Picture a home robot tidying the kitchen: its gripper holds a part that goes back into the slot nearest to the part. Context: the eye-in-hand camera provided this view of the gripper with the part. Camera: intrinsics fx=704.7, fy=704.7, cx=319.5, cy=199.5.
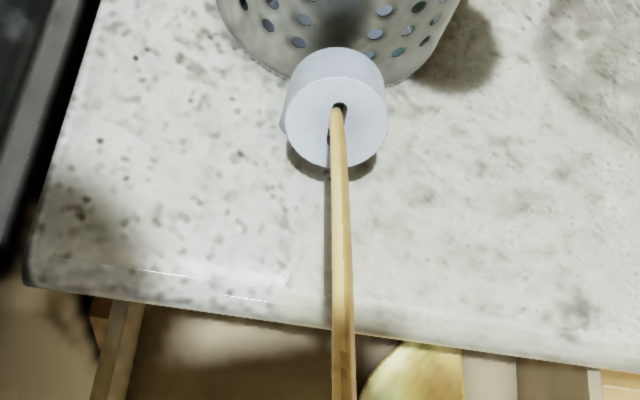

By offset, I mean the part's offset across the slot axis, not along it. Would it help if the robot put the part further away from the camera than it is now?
Yes
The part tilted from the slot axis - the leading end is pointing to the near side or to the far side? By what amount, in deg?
0°
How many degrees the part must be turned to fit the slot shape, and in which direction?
16° clockwise
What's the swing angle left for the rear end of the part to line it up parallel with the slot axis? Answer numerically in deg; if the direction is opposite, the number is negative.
0
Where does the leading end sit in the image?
(337, 123)
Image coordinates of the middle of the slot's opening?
(336, 125)
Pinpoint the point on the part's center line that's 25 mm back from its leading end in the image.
(337, 157)
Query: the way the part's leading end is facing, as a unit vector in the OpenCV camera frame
[0.02, -0.58, 0.82]
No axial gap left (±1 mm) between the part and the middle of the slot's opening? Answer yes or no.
No
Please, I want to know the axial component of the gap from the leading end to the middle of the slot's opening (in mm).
2.9
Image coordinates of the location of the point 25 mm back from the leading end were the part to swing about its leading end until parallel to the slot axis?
(337, 157)
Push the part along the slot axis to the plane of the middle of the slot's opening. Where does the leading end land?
(337, 119)
